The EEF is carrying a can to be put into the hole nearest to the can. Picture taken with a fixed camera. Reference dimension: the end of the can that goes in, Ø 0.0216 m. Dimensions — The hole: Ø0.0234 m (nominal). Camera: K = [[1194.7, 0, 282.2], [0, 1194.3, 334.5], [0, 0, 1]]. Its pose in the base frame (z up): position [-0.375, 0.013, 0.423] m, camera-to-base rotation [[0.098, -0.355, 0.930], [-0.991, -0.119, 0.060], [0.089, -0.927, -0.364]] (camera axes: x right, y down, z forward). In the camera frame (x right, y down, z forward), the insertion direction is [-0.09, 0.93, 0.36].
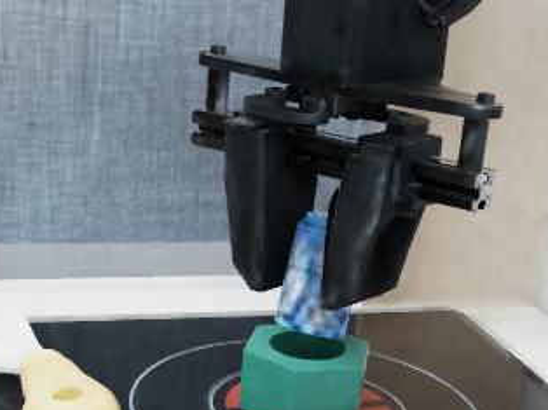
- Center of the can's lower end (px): (308, 329)
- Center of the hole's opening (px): (307, 345)
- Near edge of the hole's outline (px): (306, 359)
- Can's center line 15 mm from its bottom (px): (320, 281)
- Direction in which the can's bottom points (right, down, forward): [-0.24, 0.96, 0.14]
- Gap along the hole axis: 5.0 mm
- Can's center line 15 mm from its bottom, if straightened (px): (313, 282)
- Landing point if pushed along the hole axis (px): (307, 345)

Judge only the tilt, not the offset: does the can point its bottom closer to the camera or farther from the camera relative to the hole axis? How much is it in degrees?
Closer, 14 degrees

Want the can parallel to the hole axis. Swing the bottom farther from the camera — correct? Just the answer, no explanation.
Yes

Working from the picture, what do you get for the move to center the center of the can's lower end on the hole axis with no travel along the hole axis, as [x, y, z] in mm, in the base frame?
[0.0, -0.2, 0.0]

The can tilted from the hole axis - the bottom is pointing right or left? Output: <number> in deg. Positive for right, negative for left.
-8

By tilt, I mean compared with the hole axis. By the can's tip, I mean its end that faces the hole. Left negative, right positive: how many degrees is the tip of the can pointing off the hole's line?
-8°

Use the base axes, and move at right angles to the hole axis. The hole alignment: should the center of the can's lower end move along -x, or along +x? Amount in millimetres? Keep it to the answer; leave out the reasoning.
0.0 mm

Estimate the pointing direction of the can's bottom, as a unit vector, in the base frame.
[-0.24, 0.13, -0.96]

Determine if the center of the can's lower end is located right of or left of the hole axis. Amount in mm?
Left, 0.2 mm

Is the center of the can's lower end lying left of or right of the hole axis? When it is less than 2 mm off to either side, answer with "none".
none
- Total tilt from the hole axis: 16 degrees
